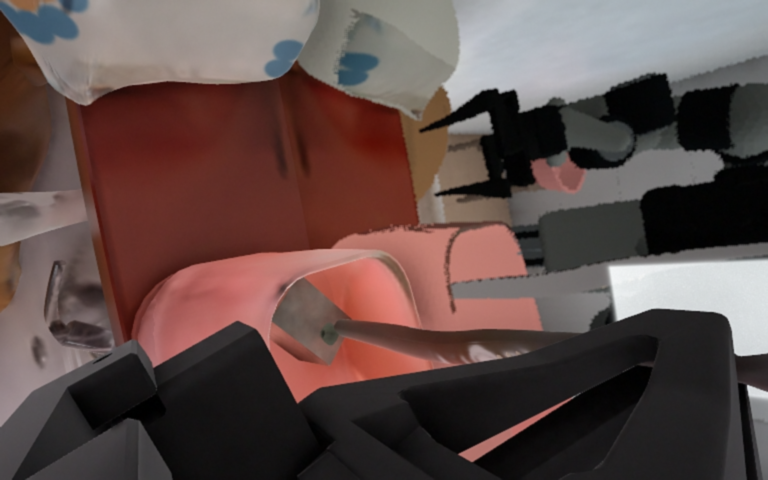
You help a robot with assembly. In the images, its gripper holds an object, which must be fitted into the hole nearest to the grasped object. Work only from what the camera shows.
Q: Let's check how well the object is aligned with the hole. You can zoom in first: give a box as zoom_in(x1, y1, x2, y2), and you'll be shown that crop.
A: zoom_in(320, 260, 430, 370)
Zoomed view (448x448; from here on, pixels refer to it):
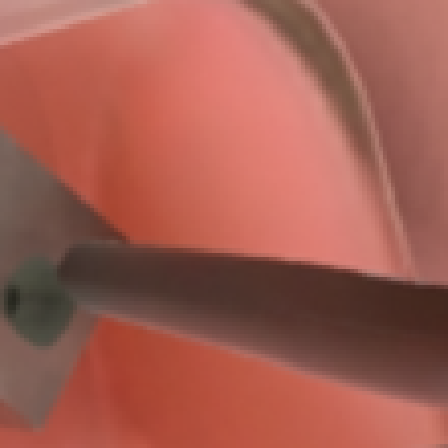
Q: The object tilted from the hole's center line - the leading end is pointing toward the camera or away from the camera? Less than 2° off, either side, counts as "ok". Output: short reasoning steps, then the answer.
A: Leading end at (88, 275)
50 mm back along its center line: (327, 319)
If it were straight, that would be at (414, 303)
The difference has a component of 76.3 px toward the camera
At about 7.17 px/mm, that's 76.3 / 7.17 = 10.6 mm
Its back end leans asin(10.6 / 50) = 12° that way, so its leading end points away from the camera
Answer: Away
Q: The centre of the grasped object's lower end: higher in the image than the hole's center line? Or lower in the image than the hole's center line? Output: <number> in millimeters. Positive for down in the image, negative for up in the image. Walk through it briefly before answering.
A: Leading end at (88, 275), hole at (39, 301)
Gap along the axis ≈ 6.9 mm
Pushed straight in, it lands at (52, 271)
Its miss has a component of 31.0 px up in the image
Scale that way ≈ 8.66 px/mm
Offset = 31.0 / 8.66 = 3.6 mm
Answer: -3.6
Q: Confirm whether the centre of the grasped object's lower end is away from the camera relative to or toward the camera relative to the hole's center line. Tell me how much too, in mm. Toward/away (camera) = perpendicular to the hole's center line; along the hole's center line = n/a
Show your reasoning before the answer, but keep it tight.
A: Leading end at (88, 275), hole at (39, 301)
Gap along the axis ≈ 6.9 mm
Pushed straight in, it lands at (52, 271)
Its miss has a component of 8.9 px away from the camera
Scale that way ≈ 6.74 px/mm
Offset = 8.9 / 6.74 = 1.3 mm
Answer: Away, 1.3 mm
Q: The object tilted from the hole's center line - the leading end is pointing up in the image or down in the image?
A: Up
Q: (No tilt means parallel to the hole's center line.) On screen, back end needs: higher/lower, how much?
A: Higher, 3°
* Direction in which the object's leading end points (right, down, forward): [-0.52, 0.09, 0.85]
